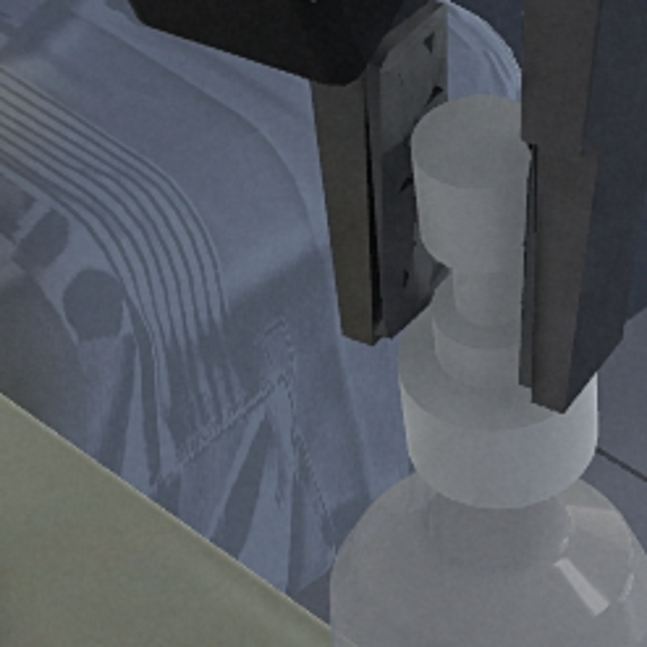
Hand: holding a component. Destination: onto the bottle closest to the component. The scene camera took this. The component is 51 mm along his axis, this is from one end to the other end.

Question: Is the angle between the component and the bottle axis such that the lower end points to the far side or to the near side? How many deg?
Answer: 6.4 degrees to the far side

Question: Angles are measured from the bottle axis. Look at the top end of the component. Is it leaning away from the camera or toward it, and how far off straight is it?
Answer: Toward the camera, 6.4 degrees

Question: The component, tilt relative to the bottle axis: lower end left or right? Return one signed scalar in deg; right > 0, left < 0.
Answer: +2.8

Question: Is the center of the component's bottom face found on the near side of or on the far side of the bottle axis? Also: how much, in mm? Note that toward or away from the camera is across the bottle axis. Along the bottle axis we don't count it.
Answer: 0.3 mm to the far side
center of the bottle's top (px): [495, 520]
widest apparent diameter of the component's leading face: 191 px
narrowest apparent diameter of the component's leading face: 141 px
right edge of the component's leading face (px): [598, 437]
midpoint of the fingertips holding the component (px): [482, 331]
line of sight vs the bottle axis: 46.8 degrees
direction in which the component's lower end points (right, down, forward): [0.00, 0.60, 0.80]
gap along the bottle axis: 14.7 mm
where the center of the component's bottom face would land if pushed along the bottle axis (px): [499, 519]
